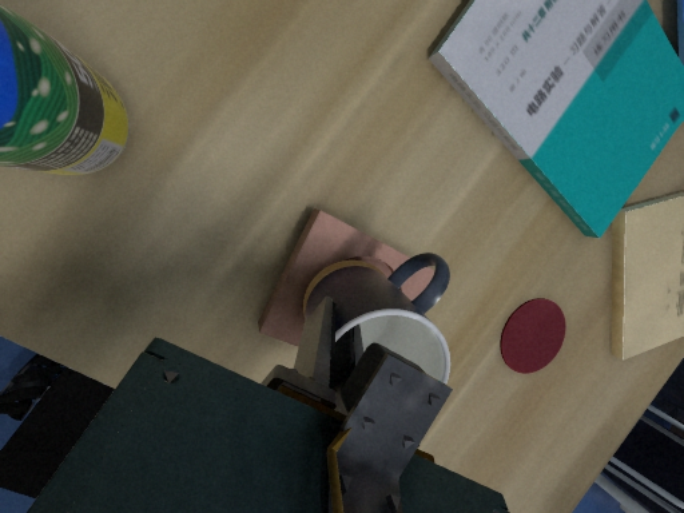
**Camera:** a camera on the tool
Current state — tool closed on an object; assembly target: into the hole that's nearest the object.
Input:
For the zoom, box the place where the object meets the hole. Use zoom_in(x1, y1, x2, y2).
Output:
zoom_in(230, 180, 440, 390)
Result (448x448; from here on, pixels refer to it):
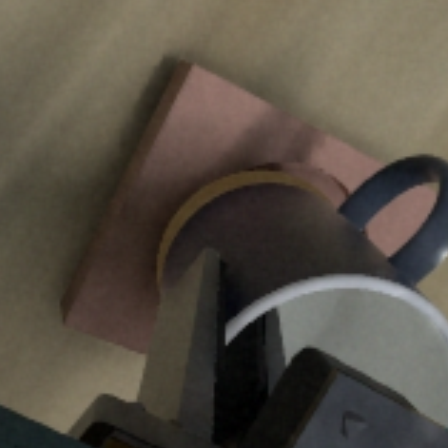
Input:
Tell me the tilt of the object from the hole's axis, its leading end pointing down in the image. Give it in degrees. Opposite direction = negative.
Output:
-4
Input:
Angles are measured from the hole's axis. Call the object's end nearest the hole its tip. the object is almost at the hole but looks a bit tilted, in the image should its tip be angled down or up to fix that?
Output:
its tip should be angled down.
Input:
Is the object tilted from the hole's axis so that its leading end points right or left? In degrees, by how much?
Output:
right, 6°
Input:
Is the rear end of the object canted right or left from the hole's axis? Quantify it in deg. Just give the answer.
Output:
left, 6°
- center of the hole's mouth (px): (279,256)
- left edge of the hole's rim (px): (184,265)
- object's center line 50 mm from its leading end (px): (285,324)
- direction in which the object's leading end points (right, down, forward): [-0.17, -0.25, 0.95]
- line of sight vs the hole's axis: 27°
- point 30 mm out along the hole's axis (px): (306,281)
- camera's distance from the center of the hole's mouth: 29.5 cm
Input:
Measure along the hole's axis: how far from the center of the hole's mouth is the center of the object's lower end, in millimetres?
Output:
Hard to tell at this size: about 0 to 19 mm. A closer look would help.
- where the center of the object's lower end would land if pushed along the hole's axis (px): (250,259)
